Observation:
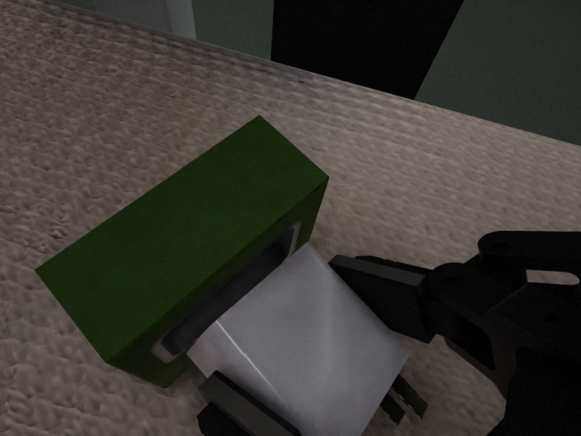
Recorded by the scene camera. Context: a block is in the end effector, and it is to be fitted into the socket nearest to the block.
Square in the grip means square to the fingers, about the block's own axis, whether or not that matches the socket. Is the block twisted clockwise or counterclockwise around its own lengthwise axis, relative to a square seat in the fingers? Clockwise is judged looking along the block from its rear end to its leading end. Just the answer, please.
Clockwise

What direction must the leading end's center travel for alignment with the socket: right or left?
Left

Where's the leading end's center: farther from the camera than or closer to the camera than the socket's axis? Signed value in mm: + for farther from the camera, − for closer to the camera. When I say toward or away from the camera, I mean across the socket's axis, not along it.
1

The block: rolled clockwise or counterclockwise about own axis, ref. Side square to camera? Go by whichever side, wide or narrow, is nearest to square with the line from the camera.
Clockwise

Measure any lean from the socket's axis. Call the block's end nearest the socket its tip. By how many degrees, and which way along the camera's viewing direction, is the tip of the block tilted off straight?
8° toward the camera

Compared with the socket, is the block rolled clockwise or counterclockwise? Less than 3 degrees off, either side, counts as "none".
Clockwise

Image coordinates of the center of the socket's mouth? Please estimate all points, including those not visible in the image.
(233, 292)

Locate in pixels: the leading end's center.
(250, 294)

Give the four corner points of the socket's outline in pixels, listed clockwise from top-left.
(157, 341), (295, 223), (287, 257), (174, 357)

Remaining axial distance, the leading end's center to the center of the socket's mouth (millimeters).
4 mm

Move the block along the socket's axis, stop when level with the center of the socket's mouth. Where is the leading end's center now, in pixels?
(241, 285)

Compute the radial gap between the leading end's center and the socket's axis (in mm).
4
